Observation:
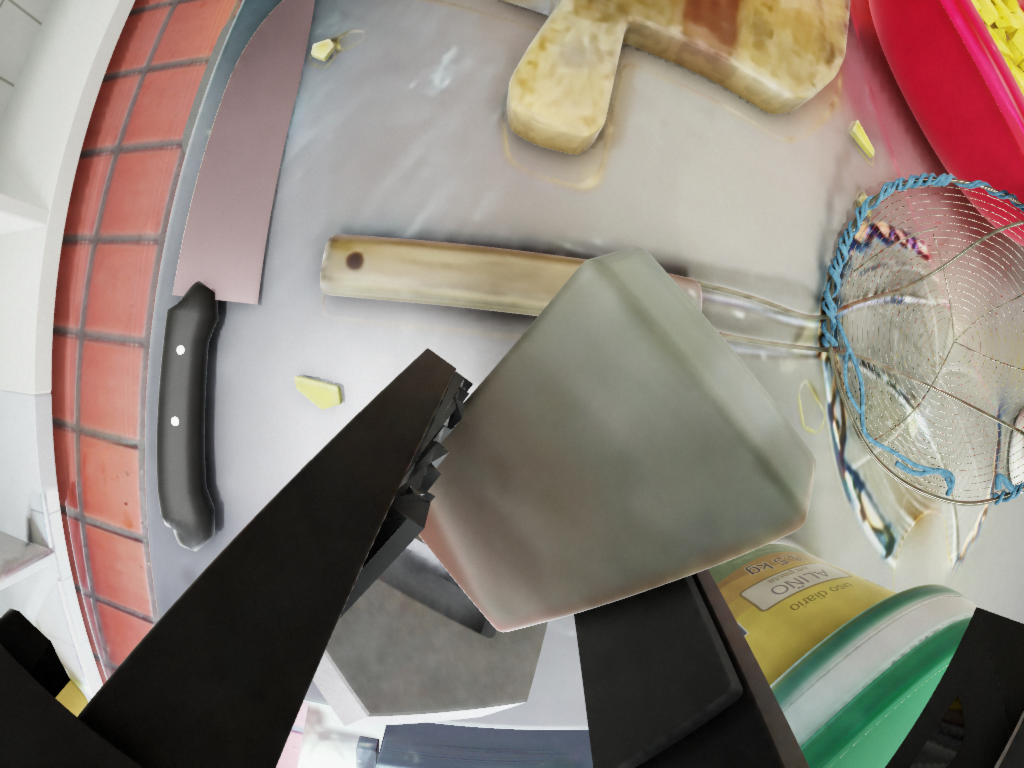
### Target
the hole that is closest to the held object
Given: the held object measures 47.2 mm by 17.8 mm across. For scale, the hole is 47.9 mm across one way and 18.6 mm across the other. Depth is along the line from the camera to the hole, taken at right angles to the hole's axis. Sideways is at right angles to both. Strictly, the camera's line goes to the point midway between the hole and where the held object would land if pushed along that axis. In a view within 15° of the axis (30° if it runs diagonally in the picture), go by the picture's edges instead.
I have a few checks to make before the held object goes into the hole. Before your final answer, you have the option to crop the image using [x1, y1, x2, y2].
[200, 190, 770, 760]
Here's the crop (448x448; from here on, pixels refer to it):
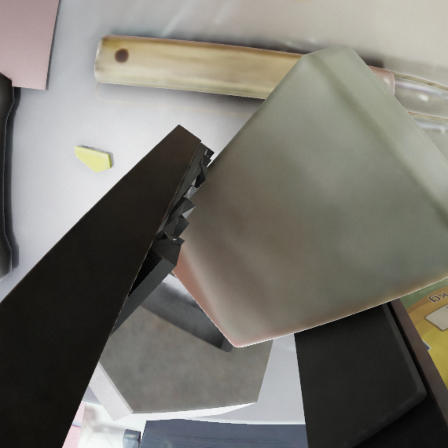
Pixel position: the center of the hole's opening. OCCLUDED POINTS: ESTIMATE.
[182, 305]
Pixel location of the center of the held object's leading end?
[206, 278]
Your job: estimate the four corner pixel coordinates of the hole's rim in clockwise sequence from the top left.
[137, 254], [243, 314], [230, 354], [115, 290]
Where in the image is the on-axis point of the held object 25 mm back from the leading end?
[244, 254]
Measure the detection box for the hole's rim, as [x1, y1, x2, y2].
[115, 254, 243, 354]
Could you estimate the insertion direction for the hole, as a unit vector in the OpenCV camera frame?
[-0.48, 0.67, 0.57]
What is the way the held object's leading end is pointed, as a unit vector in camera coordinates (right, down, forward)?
[-0.51, 0.53, 0.68]
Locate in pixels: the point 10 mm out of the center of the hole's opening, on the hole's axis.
[192, 294]
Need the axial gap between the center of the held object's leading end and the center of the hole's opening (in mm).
23.3
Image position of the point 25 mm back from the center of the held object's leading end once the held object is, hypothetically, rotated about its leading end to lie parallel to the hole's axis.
[242, 239]
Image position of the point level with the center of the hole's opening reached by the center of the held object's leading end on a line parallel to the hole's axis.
[180, 305]
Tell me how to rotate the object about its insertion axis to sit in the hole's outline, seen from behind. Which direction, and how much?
Counterclockwise, 22 degrees
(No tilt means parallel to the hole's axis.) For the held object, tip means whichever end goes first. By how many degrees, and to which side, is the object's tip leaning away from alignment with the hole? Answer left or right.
7 degrees, left
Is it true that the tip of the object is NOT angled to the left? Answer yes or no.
no
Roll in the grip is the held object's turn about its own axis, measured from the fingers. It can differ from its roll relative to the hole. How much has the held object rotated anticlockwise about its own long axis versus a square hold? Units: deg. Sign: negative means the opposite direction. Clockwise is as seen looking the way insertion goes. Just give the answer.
-23
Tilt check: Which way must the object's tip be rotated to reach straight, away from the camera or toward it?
The tip must be rotated 7° toward the camera.
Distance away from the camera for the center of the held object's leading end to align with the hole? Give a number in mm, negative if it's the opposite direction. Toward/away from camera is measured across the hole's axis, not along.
0.6
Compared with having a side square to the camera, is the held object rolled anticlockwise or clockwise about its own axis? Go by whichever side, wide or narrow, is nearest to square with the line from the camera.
Anticlockwise
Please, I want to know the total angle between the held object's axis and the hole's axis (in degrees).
10
